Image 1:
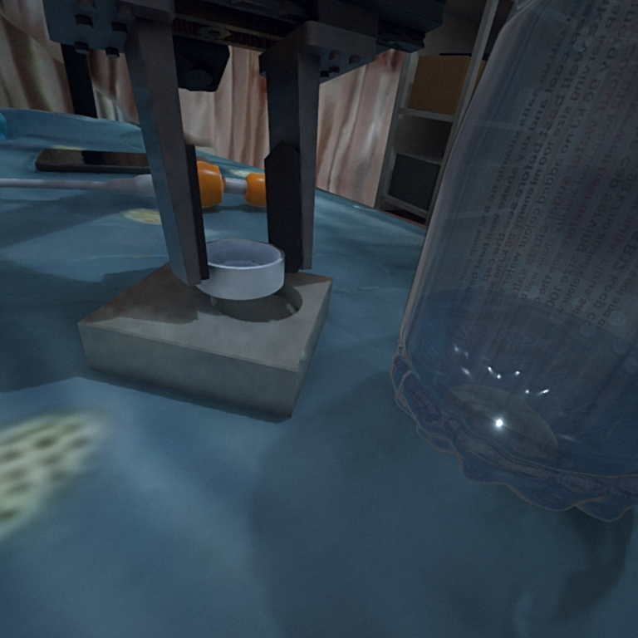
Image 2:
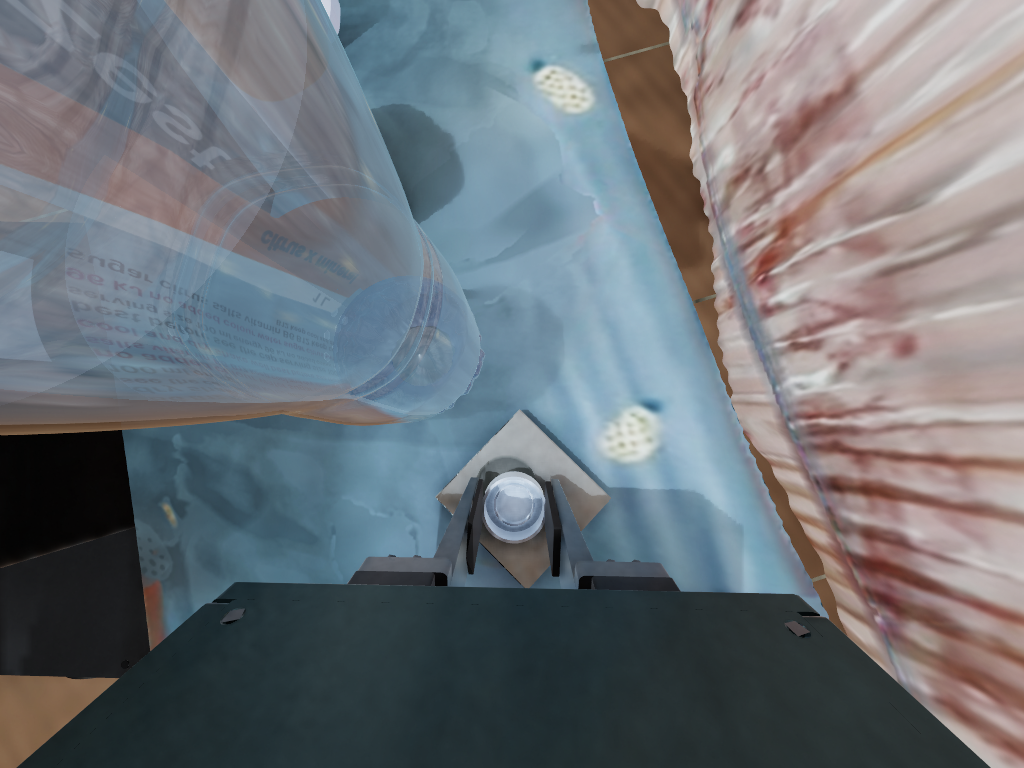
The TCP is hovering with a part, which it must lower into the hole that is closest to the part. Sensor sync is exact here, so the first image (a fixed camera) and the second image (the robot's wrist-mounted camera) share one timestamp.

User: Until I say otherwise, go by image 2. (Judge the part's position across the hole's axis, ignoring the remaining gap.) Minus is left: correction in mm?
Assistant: -4.7 mm

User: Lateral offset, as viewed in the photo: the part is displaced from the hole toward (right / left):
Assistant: Right

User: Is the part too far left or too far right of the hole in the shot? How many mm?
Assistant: Right, 4.7 mm

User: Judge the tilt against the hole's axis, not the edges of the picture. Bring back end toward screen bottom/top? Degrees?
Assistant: Toward screen top, 4°

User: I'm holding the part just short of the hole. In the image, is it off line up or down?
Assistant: down

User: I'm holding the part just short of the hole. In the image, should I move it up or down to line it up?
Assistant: up
